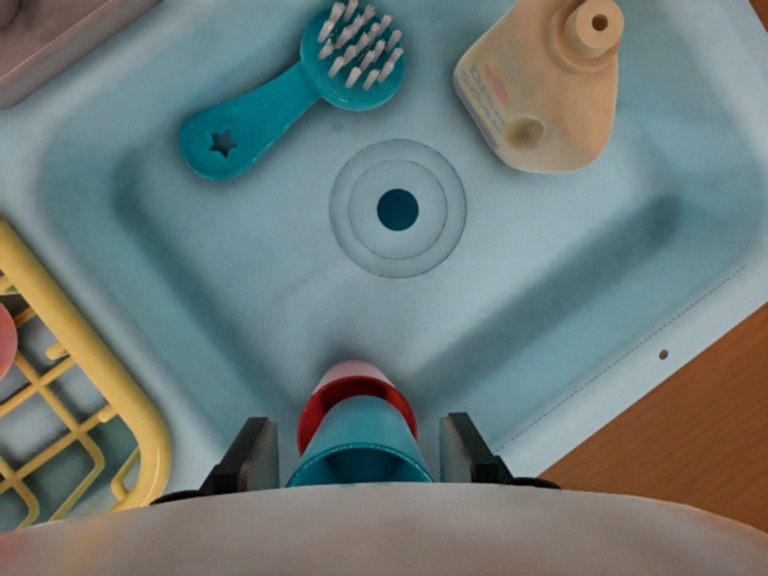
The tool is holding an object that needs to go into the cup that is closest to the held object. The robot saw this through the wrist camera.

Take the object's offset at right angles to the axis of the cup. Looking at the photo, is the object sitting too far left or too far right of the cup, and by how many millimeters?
Too far right, 2.0 mm

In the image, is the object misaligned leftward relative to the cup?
No

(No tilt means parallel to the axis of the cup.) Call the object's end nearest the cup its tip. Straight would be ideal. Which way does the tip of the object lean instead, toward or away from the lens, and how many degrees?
Toward the lens, 3°

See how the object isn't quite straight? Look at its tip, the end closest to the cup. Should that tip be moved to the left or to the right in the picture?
Left
